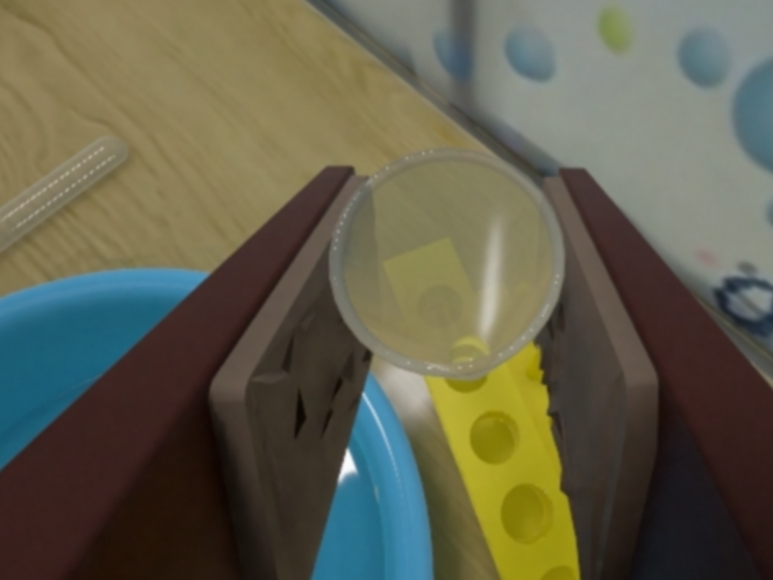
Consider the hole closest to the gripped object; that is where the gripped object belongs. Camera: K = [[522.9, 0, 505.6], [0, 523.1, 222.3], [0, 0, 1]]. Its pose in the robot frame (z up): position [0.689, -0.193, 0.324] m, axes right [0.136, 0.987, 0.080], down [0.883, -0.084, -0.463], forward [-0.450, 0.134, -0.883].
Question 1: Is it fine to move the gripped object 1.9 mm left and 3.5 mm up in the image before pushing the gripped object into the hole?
No. That move goes the wrong way. Tilt the gripped object's top 11° up in the image, pivoting on its lower end. Shift the gripped object 1.9 mm left and 3.5 mm down in the image. Then push it straight in.
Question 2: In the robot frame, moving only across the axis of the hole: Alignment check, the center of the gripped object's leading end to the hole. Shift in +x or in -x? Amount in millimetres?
+x, 3.2 mm
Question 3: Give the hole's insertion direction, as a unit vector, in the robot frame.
[0.00, 0.00, -1.00]
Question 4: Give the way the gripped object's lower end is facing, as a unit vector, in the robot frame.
[-0.18, 0.05, -0.98]
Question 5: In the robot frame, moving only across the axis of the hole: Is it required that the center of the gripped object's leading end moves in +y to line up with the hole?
no
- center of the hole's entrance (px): [466, 368]
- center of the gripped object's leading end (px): [470, 357]
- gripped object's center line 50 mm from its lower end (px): [469, 351]
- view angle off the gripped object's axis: 2°
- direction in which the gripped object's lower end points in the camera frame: [-0.05, 0.29, 0.96]
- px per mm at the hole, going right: 2.2
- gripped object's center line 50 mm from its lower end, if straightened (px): [473, 325]
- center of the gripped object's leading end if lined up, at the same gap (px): [466, 365]
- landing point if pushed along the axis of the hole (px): [470, 360]
